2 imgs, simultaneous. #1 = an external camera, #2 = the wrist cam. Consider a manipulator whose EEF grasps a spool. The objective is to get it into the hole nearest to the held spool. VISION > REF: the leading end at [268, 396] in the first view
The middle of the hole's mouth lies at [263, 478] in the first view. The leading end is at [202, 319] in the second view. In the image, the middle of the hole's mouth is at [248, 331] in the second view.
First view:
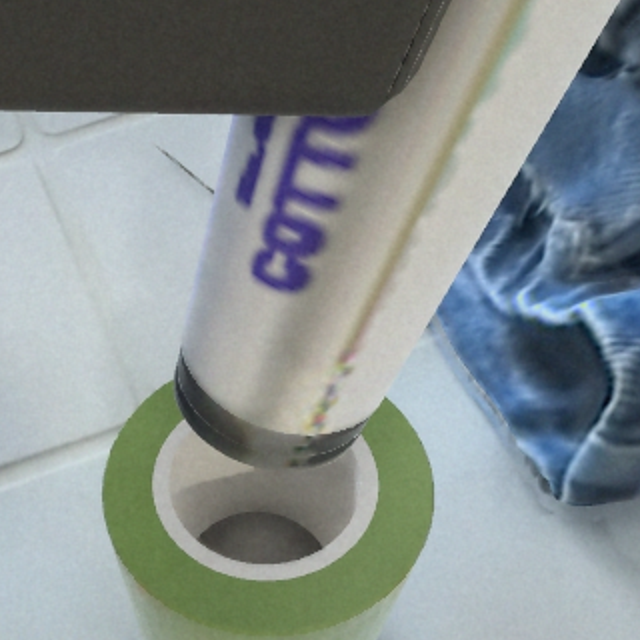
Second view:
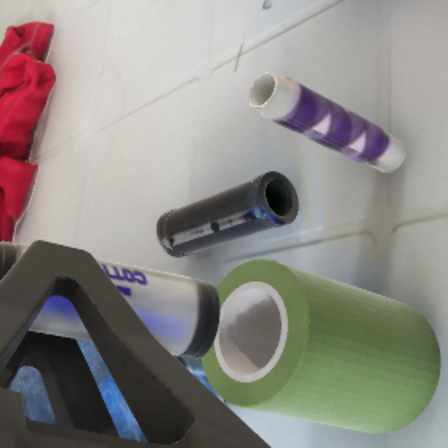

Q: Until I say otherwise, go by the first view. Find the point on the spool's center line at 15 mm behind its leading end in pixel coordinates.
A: [316, 274]
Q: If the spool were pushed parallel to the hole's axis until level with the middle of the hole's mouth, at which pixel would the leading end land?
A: [262, 477]
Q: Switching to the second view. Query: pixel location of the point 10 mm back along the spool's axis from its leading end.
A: [166, 313]
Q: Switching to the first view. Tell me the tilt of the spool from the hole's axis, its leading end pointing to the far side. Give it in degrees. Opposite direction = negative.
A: -7
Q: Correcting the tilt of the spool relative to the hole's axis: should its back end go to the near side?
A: Yes
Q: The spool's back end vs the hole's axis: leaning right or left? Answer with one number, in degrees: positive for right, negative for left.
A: 13
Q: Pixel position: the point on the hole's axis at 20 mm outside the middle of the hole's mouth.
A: [270, 370]
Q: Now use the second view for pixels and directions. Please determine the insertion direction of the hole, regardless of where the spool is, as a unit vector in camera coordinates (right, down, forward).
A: [0.86, 0.26, 0.44]
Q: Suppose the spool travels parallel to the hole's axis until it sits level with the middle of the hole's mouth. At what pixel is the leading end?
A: [248, 331]
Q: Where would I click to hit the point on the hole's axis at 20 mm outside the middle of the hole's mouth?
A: [189, 315]
